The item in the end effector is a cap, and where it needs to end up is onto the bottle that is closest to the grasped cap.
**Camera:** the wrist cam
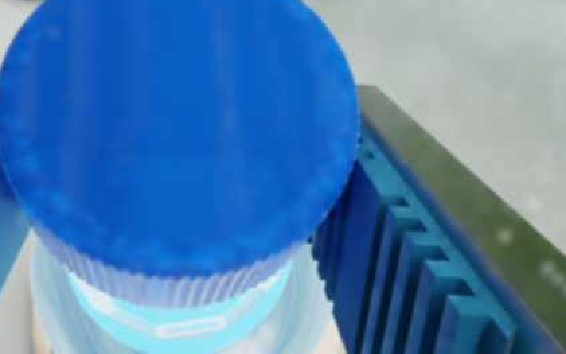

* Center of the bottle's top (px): (171, 202)
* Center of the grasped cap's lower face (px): (170, 157)
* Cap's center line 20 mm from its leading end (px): (177, 85)
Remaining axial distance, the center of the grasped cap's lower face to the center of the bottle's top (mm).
Hard to tell from nearly end-on: roughly 0 to 8 mm. A look from the side would help.
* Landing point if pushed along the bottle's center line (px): (172, 168)
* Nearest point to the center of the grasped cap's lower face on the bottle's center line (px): (169, 192)
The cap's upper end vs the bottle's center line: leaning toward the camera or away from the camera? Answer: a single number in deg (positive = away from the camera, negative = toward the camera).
5
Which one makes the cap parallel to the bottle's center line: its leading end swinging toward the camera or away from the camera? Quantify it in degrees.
Away, 5°
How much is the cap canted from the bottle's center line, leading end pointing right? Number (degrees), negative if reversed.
-5
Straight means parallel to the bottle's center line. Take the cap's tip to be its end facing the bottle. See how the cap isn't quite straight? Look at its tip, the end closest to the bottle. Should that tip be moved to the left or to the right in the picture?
Right
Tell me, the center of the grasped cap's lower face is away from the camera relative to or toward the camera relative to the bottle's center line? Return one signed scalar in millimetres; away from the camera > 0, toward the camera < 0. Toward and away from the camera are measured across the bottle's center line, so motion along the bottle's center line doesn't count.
5
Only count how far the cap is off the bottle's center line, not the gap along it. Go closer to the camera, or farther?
Closer.
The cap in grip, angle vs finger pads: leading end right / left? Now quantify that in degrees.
Left, 1°
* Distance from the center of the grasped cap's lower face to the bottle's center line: 5 mm
